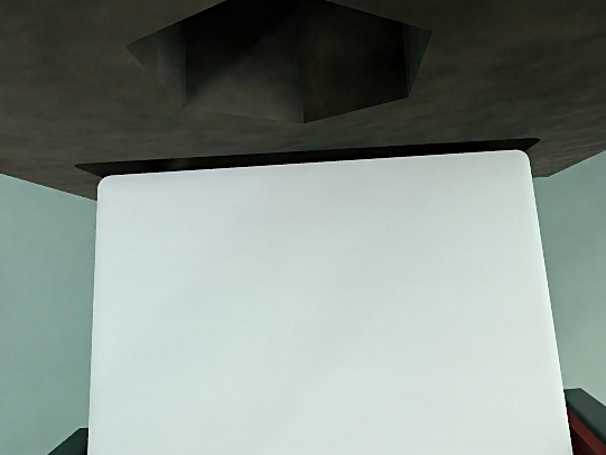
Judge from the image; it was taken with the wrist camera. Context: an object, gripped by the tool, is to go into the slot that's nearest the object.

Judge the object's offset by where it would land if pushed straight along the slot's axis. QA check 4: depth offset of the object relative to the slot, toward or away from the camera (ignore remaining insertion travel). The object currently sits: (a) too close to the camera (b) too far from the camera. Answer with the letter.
b
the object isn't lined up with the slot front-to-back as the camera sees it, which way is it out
back, away from the camera
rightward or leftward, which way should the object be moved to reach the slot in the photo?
leftward
